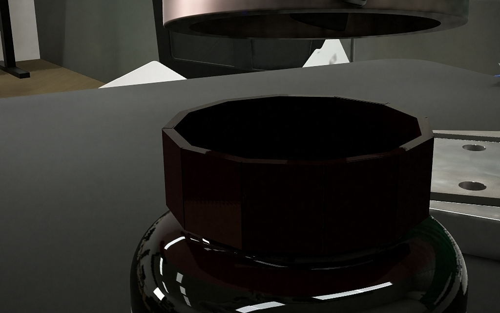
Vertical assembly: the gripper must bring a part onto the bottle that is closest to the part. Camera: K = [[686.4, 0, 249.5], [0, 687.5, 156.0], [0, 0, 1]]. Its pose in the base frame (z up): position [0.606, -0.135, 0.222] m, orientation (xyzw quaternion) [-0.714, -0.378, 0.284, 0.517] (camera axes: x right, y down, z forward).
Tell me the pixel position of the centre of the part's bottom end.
x=312, y=27

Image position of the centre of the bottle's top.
x=297, y=122

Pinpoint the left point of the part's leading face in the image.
x=166, y=29

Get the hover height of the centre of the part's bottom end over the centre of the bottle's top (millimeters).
16.0 mm

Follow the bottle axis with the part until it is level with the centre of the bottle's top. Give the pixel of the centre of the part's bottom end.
x=311, y=112

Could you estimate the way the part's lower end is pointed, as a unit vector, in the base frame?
[0.18, -0.13, -0.98]

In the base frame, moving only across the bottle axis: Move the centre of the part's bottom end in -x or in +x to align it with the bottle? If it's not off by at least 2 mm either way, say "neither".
+x

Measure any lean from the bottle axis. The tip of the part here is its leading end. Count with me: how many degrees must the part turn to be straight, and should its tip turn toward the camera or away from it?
13 degrees, away from the camera.

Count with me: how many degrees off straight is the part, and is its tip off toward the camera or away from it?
13 degrees, toward the camera.

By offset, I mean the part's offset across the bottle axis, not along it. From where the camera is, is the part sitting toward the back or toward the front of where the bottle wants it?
back

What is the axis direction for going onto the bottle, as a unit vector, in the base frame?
[0.00, 0.00, -1.00]

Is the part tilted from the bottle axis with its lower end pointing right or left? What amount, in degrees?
Right, 1 degree

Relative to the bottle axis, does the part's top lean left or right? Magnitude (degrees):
Left, 1 degree

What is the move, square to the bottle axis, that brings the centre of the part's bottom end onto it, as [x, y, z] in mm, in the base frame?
[4.0, -6.6, 0.0]

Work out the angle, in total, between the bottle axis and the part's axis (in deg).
13 degrees
